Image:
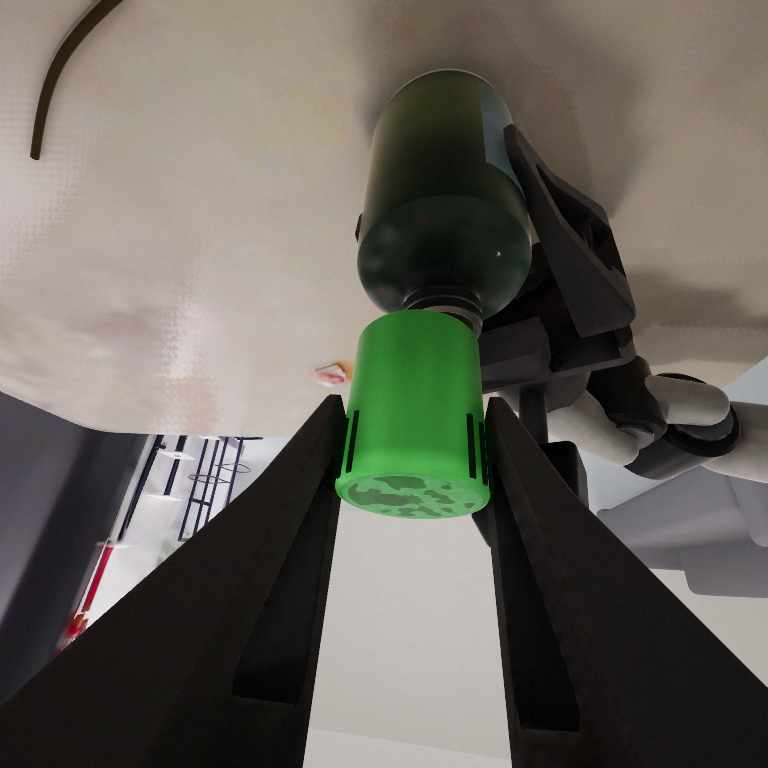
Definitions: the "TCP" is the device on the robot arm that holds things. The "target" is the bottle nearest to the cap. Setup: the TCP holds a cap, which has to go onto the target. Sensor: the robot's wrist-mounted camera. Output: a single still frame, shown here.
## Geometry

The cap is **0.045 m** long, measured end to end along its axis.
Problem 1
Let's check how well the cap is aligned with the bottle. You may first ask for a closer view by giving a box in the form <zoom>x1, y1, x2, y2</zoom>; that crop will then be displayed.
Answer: <zoom>270, 240, 610, 580</zoom>
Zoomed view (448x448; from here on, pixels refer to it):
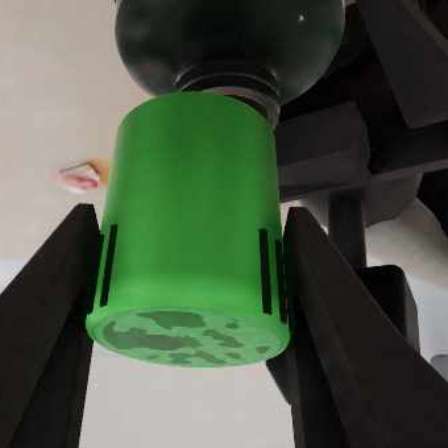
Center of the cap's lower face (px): [193, 147]
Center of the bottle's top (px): [225, 123]
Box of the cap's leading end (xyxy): [115, 90, 275, 191]
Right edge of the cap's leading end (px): [274, 148]
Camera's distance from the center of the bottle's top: 12.3 cm
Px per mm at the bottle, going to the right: 4.1
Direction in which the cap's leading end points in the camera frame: [0.08, -0.82, 0.56]
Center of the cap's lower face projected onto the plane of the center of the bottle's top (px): [194, 115]

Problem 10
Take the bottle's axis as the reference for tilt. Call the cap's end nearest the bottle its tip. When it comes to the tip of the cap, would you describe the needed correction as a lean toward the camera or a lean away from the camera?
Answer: Toward

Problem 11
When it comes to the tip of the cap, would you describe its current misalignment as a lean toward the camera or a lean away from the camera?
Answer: Away

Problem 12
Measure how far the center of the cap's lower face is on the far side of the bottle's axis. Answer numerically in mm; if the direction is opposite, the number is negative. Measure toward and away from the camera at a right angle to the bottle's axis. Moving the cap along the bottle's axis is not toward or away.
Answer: -3.3

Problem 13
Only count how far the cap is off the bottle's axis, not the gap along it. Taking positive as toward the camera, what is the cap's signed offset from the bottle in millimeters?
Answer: +3.3 mm
